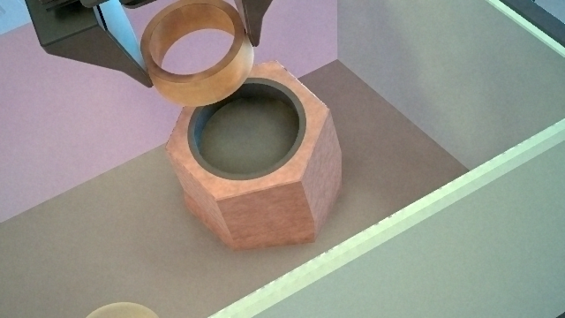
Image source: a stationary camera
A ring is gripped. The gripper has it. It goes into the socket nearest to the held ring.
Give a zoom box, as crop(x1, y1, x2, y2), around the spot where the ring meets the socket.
crop(80, 0, 330, 250)
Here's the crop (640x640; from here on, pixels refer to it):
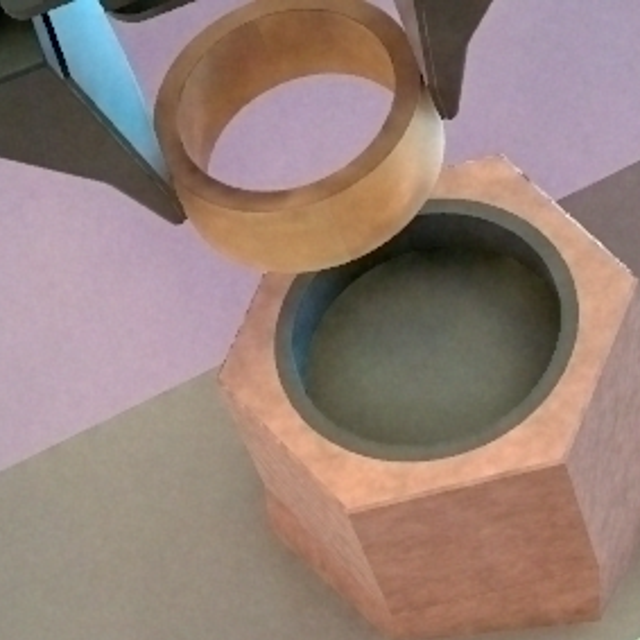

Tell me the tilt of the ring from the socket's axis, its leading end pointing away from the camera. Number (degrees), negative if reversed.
-2

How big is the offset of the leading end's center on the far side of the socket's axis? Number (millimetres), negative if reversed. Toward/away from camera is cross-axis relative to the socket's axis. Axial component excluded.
16.9

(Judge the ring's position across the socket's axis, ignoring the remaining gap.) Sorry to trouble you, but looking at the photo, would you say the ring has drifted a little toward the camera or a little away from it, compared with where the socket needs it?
away

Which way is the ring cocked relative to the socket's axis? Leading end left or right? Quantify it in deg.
Right, 1 degree

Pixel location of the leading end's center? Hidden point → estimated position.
(313, 161)

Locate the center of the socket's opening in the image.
(425, 327)

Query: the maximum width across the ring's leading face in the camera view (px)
272 px

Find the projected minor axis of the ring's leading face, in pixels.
210 px

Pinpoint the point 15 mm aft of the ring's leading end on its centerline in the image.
(286, 101)

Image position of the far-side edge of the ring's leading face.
(277, 64)

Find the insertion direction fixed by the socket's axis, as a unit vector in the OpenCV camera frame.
[0.17, 0.51, 0.84]

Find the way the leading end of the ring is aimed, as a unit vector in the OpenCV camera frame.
[0.21, 0.53, 0.82]

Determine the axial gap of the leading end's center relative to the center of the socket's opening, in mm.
27.0 mm

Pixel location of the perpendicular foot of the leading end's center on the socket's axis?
(390, 230)

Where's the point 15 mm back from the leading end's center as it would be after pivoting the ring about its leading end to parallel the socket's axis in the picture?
(290, 103)

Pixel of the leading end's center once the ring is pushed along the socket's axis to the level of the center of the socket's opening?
(350, 259)

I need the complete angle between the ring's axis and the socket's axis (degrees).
3 degrees
